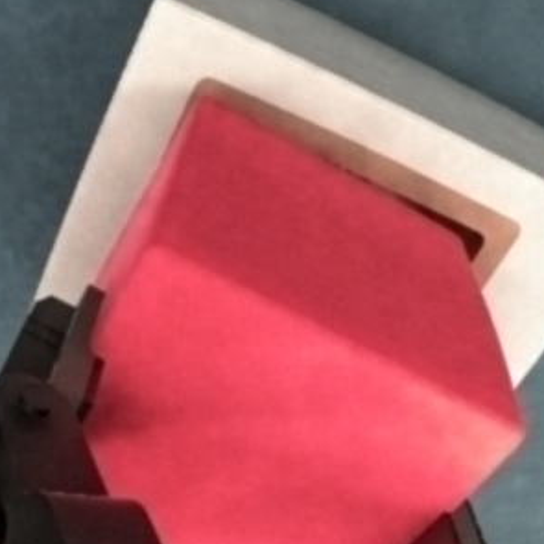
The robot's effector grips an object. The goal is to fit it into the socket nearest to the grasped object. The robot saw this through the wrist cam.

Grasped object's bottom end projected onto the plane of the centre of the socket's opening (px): (262, 273)
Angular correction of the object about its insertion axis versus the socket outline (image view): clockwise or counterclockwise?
counterclockwise
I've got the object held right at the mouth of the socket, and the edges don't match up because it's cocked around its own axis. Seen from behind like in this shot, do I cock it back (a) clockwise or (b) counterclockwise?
b
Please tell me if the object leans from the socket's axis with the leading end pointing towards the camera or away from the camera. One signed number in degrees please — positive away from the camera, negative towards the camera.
-1
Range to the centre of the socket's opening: 20.0 cm
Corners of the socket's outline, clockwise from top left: (216, 109), (489, 236), (348, 439), (107, 345)
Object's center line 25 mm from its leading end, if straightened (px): (257, 338)
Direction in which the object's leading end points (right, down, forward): [0.03, -0.45, 0.89]
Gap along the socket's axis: 2.3 mm
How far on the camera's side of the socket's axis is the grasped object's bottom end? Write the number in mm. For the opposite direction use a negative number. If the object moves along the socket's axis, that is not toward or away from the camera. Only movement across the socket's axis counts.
5.6
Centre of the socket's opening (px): (290, 294)
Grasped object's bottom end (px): (261, 278)
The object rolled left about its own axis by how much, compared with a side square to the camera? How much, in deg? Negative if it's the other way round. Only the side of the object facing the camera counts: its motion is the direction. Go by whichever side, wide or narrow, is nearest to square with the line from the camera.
-26
